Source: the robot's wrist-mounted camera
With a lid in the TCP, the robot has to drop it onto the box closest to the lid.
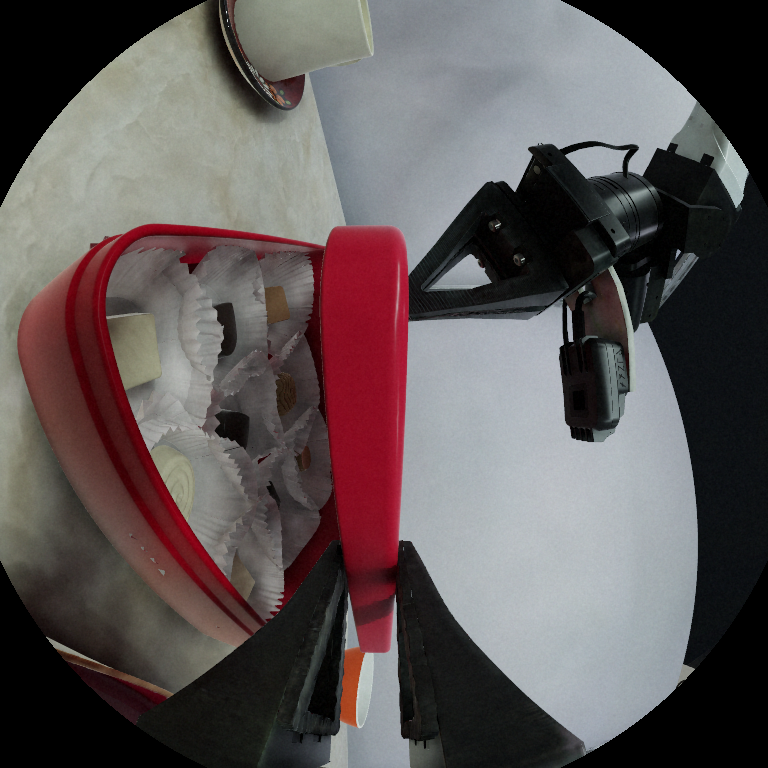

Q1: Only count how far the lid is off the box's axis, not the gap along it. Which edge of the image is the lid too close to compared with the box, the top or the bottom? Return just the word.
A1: top
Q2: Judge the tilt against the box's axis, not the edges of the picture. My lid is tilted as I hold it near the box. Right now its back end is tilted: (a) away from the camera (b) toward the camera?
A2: a
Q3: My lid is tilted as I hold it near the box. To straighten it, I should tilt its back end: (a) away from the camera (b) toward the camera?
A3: b
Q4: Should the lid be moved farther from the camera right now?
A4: No
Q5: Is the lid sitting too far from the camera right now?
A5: Yes
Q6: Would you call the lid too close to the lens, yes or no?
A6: No
